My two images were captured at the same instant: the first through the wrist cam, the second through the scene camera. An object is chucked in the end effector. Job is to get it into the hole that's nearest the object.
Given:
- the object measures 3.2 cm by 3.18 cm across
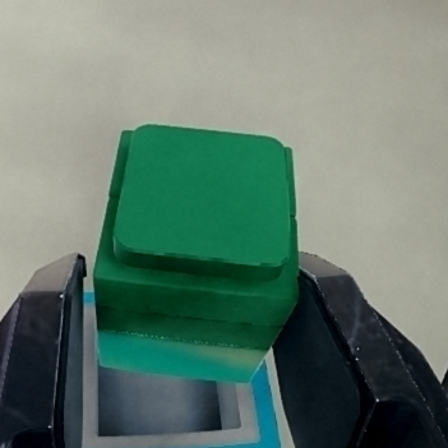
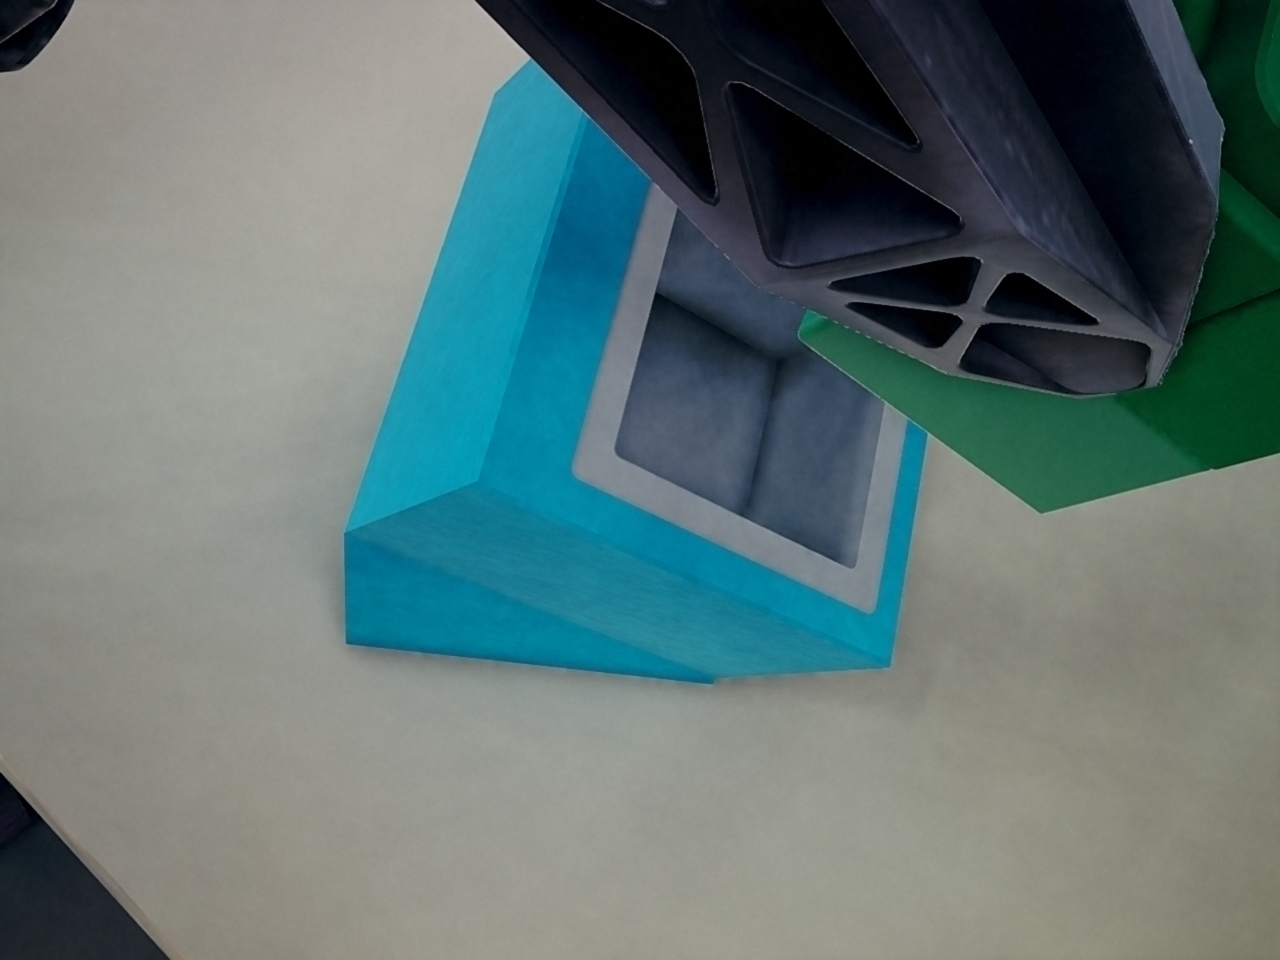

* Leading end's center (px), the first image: (183, 310)
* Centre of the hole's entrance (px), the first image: (164, 370)
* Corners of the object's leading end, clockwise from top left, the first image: (122, 242), (255, 257), (250, 384), (99, 366)
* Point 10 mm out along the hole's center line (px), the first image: (167, 353)
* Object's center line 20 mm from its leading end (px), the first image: (192, 263)
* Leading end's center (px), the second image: (969, 302)
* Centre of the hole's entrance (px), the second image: (771, 376)
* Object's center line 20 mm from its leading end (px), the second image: (1133, 219)
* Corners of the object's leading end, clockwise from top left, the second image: (898, 93), (1114, 272), (1043, 518), (793, 337)
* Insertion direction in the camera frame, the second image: [-0.55, 0.17, 0.82]
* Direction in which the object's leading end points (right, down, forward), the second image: [-0.45, 0.22, 0.86]
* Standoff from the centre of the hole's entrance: 33.4 mm
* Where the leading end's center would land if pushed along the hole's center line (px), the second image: (756, 382)
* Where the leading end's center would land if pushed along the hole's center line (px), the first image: (171, 376)

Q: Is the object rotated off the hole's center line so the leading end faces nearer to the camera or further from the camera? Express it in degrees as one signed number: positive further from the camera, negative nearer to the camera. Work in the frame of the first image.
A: 6.8

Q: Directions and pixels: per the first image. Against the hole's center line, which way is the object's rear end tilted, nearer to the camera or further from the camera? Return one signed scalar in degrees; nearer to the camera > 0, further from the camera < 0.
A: 6.8

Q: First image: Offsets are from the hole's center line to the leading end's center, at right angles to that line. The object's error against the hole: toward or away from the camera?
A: Toward

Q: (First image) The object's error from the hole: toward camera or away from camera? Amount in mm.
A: Toward camera, 1.5 mm.

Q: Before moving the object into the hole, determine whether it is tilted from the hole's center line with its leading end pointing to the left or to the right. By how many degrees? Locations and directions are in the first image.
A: 1.2° left

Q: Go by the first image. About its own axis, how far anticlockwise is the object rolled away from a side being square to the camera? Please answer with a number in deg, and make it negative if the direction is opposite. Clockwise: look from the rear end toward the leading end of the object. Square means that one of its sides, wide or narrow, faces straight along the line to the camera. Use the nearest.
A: 5.0

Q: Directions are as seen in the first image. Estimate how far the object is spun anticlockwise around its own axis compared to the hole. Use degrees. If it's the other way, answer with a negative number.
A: -10.8

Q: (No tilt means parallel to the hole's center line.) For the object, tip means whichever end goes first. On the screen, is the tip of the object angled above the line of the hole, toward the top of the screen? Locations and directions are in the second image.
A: No

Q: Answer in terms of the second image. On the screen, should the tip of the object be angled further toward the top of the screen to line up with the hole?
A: Yes

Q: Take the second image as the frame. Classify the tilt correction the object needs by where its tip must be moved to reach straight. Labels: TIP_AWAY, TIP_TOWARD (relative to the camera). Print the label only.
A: TIP_TOWARD
